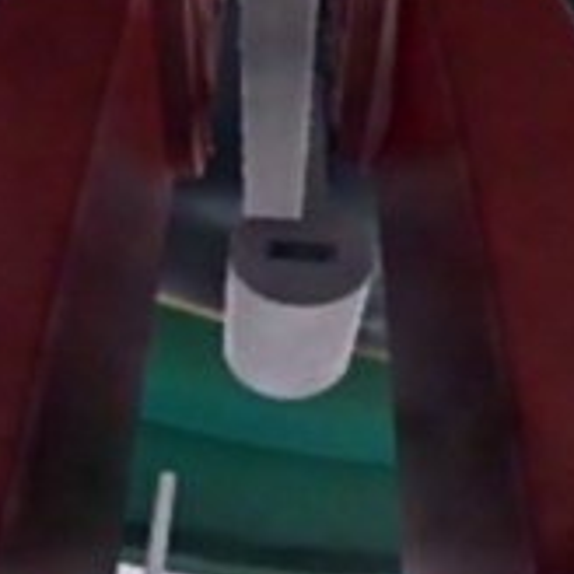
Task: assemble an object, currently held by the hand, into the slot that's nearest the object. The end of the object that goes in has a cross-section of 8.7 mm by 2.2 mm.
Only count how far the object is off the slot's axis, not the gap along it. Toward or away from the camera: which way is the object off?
Toward the camera
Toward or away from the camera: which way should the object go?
Away from the camera
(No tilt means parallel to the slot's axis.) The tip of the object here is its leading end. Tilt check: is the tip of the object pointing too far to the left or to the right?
right
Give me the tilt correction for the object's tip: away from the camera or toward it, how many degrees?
Toward the camera, 2°
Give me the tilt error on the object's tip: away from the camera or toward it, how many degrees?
Away from the camera, 2°
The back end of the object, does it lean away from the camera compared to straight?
No
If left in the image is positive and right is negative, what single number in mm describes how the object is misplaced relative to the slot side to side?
+5.2 mm
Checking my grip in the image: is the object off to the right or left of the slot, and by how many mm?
Left, 5.2 mm
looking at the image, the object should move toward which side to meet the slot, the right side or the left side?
the right side
